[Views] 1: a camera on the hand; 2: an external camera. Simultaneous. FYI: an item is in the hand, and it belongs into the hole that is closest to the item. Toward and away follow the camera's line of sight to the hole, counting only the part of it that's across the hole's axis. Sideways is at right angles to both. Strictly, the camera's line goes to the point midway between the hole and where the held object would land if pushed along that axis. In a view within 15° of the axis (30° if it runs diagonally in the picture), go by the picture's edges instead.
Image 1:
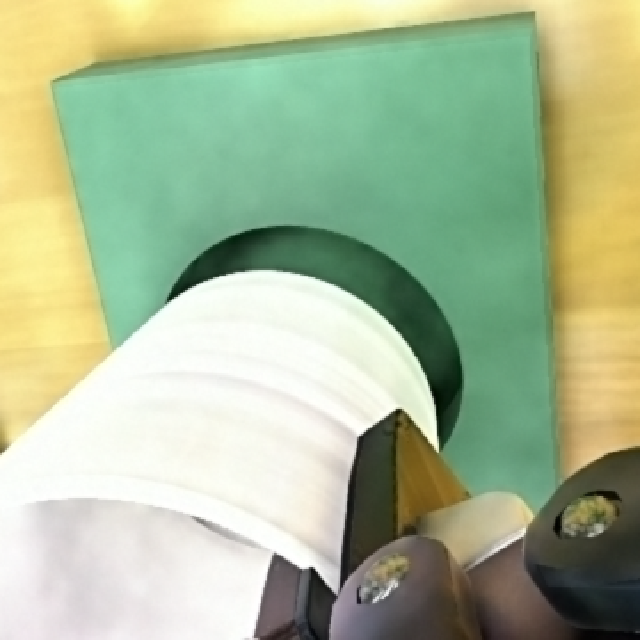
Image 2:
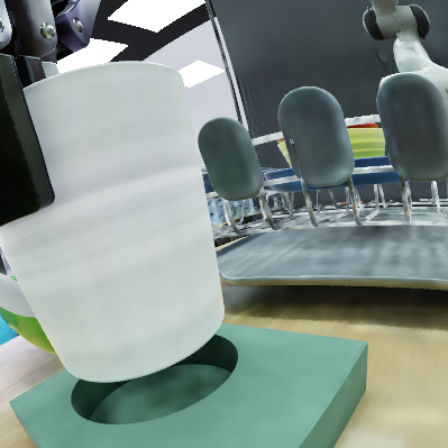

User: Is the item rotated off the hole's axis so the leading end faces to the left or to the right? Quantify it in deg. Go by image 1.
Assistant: 2 degrees left
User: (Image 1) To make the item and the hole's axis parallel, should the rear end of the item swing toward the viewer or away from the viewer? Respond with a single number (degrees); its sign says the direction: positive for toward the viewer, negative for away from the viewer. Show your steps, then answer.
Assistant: If it were straight, the item would be seen about 37° from end-on
It's seen about 30° from end-on
Its rear end leans 37 - 30 = 7° toward the viewer, so its leading end points away from the viewer
So: -7
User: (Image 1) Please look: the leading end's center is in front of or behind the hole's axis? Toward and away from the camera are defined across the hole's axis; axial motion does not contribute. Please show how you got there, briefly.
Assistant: Image 1: leading end at (275, 417), hole at (303, 370)
Image 2: leading end at (141, 329), hole at (151, 369)
Let g be the gap along the axis, d the offset away from image 1's camera, and s the offset to the right in image 1
s ≈ -1.0 mm
In image 1 it looks 11.1 mm out along the axis: 0.56 g + 0.83 d = 11.1
In image 2 it looks 15.4 mm out along the axis: 0.9 g + 0.43 d = 15.4
Solving: g = 15.8 mm, d = 2.7 mm
So: Behind
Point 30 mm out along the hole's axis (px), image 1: (264, 451)
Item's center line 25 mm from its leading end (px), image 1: (248, 485)
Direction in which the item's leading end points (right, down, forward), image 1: [0.21, -0.25, 0.95]
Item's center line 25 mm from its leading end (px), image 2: (120, 269)
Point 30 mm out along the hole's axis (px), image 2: (128, 296)
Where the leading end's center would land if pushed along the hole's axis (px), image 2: (153, 365)
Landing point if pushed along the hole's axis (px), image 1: (294, 378)
